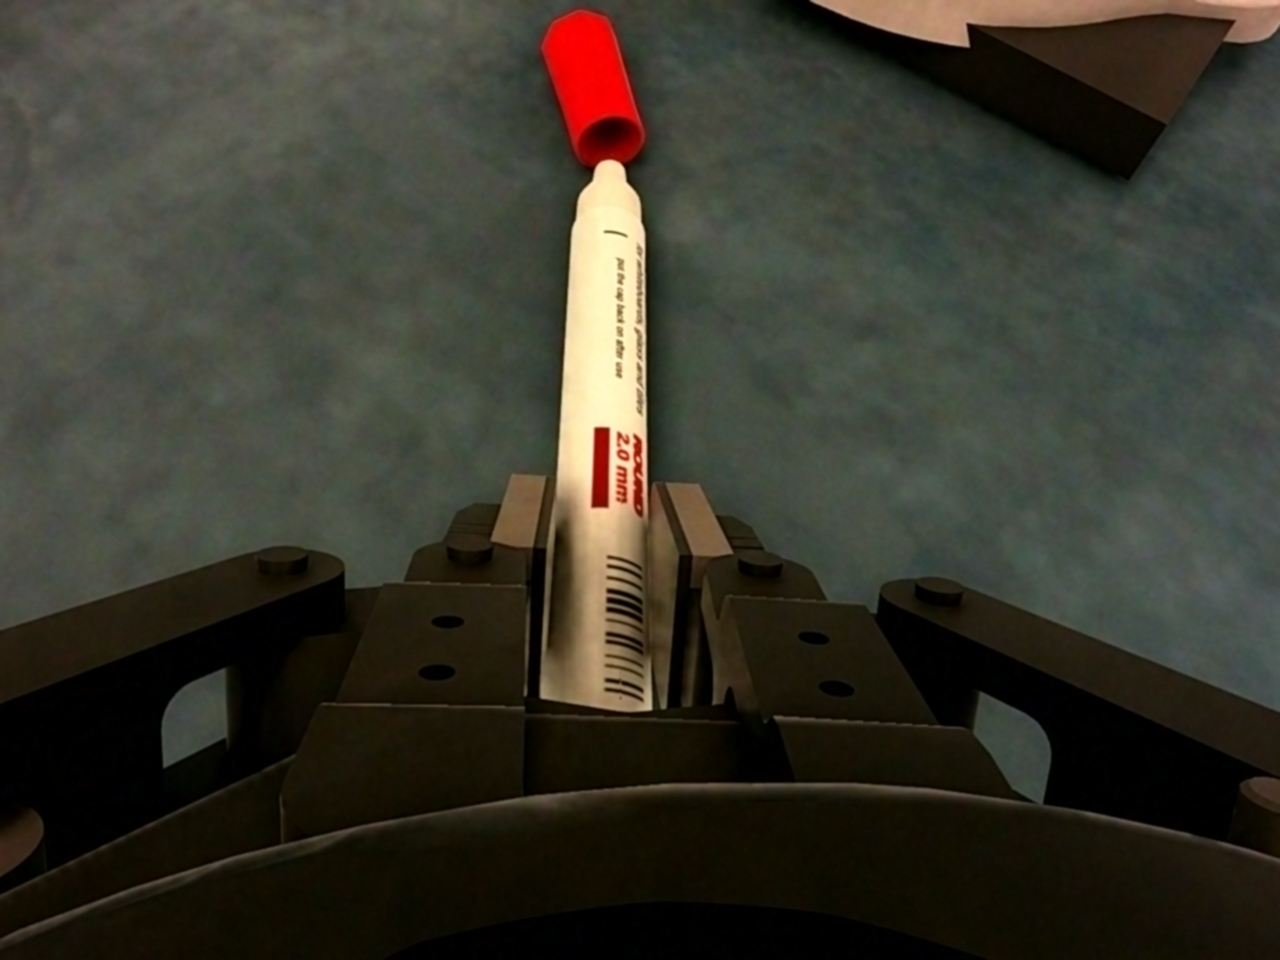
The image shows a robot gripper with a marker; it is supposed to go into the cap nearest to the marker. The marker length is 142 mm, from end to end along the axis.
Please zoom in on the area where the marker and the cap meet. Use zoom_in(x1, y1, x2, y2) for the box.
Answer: zoom_in(520, 50, 740, 270)
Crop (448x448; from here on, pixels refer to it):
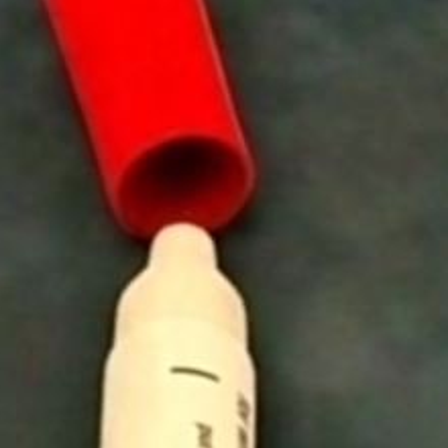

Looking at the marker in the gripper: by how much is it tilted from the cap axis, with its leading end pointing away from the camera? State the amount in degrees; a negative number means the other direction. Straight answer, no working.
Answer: 12

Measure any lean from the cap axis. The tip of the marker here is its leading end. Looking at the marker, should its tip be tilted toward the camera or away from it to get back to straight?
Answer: toward

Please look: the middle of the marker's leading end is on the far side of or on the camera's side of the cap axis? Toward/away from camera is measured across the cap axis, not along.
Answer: Far side

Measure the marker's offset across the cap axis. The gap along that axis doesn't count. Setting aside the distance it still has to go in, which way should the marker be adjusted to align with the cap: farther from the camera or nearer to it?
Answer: Nearer

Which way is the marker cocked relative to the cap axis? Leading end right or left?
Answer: Right

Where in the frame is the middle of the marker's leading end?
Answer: (183, 215)

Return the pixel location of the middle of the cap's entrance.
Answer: (182, 188)

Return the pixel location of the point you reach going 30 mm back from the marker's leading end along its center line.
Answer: (179, 403)

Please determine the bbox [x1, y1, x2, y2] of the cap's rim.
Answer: [120, 137, 244, 236]

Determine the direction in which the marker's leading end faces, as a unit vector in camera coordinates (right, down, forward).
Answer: [0.00, -0.80, 0.61]

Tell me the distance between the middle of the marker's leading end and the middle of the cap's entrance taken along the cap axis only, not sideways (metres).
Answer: 0.0015 m

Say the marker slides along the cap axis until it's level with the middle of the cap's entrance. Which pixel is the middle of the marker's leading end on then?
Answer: (180, 205)

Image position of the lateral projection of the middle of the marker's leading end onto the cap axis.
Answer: (185, 198)
